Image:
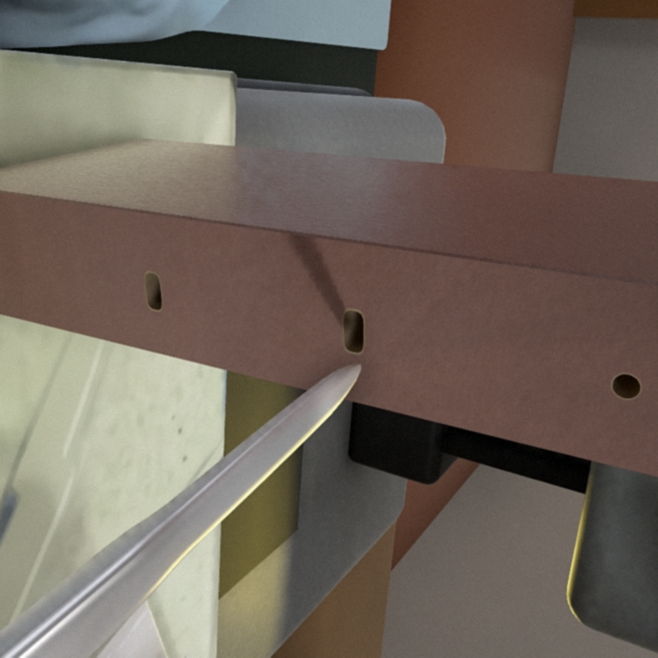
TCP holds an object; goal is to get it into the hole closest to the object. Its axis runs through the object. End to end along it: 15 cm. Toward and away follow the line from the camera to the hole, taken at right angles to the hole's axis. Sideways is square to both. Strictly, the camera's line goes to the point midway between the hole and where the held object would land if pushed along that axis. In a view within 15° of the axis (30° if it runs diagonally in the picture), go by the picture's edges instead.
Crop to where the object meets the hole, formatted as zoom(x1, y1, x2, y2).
zoom(230, 230, 450, 450)
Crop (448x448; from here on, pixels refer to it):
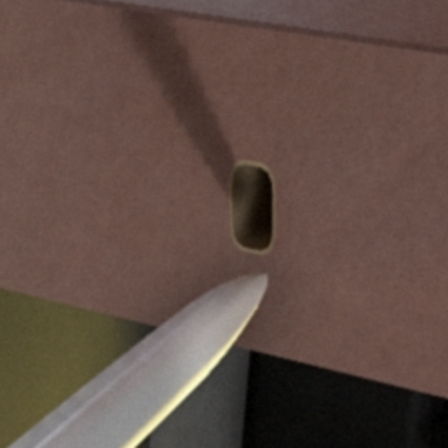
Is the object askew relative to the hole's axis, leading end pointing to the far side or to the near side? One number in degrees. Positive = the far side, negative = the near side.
+7
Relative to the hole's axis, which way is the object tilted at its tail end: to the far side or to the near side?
near side
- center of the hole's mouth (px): (252, 207)
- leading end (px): (265, 279)
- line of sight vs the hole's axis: 35 degrees
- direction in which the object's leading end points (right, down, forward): [0.40, -0.28, 0.87]
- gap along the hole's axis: 2.5 mm
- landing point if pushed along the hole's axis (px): (281, 266)
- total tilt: 7 degrees
